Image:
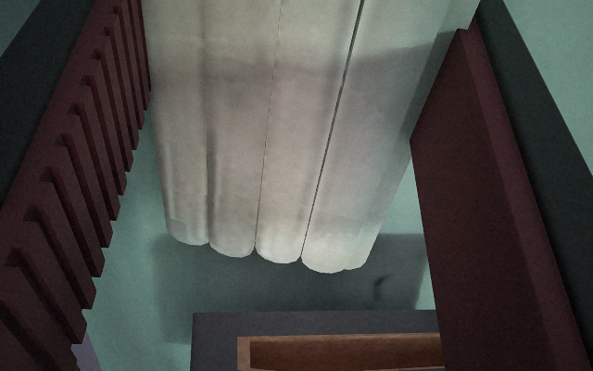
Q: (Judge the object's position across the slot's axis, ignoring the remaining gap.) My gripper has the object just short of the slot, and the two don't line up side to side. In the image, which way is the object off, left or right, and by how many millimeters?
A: Left, 26.5 mm
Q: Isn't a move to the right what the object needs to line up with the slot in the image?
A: Yes
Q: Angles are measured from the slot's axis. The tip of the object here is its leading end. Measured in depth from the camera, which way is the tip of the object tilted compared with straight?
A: Away from the camera
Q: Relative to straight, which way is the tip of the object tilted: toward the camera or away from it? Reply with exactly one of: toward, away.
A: away
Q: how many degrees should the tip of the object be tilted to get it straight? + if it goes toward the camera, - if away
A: +2.6°
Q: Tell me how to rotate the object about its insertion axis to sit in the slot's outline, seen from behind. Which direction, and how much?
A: Counterclockwise, 13.5 degrees
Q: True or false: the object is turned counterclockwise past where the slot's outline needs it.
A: False
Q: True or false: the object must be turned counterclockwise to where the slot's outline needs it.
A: True
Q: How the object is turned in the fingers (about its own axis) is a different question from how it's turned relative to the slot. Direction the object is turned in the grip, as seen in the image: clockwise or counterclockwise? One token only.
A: clockwise
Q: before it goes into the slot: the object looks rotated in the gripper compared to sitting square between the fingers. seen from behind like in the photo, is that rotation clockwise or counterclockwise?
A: clockwise
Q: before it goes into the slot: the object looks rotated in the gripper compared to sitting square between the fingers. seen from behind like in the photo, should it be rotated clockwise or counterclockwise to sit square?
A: counterclockwise
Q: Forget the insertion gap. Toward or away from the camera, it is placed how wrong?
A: Too far away from the camera
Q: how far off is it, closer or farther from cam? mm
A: farther, 12.5 mm
